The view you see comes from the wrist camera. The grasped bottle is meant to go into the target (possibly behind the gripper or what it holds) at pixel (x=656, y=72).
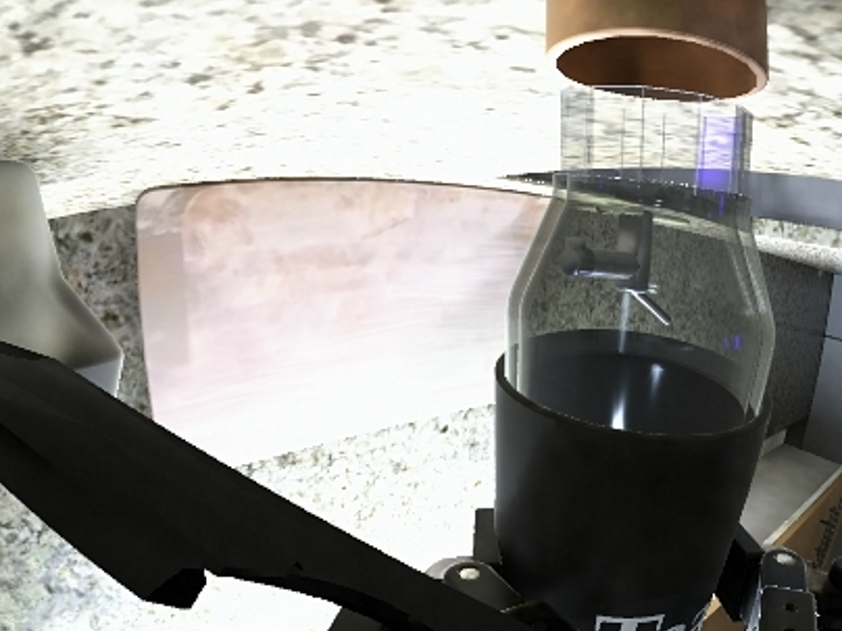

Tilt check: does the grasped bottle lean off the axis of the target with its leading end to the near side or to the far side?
near side
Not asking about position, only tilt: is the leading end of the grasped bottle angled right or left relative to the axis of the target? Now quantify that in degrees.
0°
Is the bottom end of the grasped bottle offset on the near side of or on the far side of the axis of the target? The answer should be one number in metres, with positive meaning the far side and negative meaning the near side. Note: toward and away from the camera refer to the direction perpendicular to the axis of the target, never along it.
+0.0004
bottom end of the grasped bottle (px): (656, 102)
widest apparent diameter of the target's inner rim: 202 px
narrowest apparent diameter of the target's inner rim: 63 px
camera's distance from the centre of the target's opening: 12.5 cm
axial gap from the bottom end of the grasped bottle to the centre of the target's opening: 0.0069 m
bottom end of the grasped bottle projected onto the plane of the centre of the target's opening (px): (656, 73)
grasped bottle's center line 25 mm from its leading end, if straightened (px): (651, 212)
